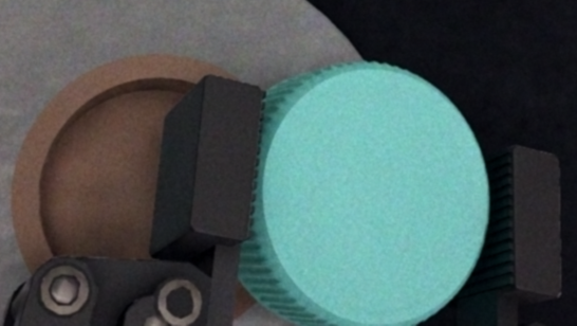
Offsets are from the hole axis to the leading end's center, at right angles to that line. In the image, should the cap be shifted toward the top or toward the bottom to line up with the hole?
Toward the top
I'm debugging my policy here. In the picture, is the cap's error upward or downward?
Downward
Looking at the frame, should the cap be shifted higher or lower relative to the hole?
Higher
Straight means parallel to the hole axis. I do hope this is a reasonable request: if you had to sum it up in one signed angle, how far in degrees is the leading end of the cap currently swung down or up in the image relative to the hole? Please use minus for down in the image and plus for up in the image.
+5.1°
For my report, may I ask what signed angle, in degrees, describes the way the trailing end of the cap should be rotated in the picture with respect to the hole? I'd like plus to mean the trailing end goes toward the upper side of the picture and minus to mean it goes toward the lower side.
+5.1°
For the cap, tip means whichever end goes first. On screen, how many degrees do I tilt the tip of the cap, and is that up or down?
5.1°, down
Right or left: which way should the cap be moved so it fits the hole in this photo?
left
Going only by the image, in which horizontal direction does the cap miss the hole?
Rightward
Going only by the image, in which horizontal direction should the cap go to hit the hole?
Leftward
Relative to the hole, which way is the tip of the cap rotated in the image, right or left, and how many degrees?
Left, 9.4 degrees
